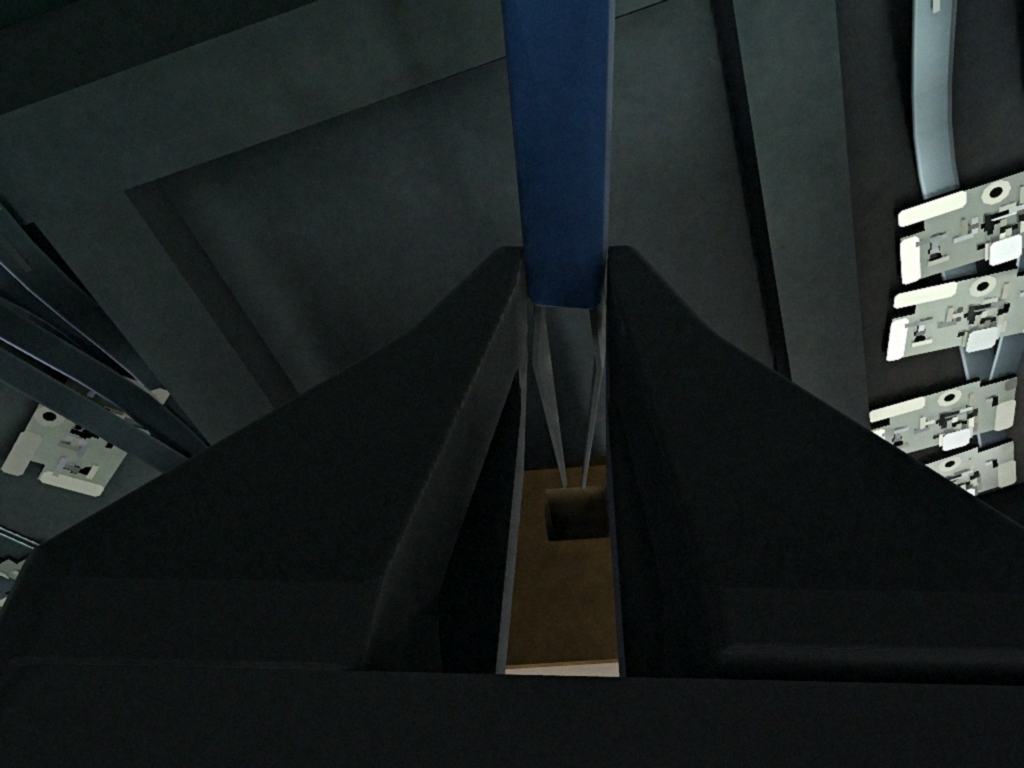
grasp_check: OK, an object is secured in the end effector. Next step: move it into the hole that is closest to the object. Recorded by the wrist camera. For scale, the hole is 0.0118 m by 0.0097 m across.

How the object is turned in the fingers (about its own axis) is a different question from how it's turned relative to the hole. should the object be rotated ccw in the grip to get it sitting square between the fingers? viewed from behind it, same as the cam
yes
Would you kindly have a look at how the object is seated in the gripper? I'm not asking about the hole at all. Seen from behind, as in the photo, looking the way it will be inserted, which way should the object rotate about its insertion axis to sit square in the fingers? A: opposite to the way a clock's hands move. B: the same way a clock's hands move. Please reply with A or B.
A
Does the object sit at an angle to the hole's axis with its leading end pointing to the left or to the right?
left
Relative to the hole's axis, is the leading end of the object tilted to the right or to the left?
left
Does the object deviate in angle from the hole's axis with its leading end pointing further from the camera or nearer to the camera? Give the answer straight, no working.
nearer
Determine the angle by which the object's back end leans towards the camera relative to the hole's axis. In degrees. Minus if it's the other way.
-4
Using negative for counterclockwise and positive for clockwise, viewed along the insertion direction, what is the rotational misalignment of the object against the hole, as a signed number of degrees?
+9°
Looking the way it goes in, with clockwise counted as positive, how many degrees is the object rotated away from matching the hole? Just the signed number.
+9
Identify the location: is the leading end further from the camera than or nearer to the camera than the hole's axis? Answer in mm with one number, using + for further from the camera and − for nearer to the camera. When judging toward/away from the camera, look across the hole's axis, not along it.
0.0
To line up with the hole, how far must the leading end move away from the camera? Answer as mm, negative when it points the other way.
0.0
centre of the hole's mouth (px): [577, 513]
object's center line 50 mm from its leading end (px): [570, 339]
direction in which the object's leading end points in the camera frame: [0.06, 0.45, 0.89]
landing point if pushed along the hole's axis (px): [577, 513]
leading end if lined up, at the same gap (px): [574, 485]
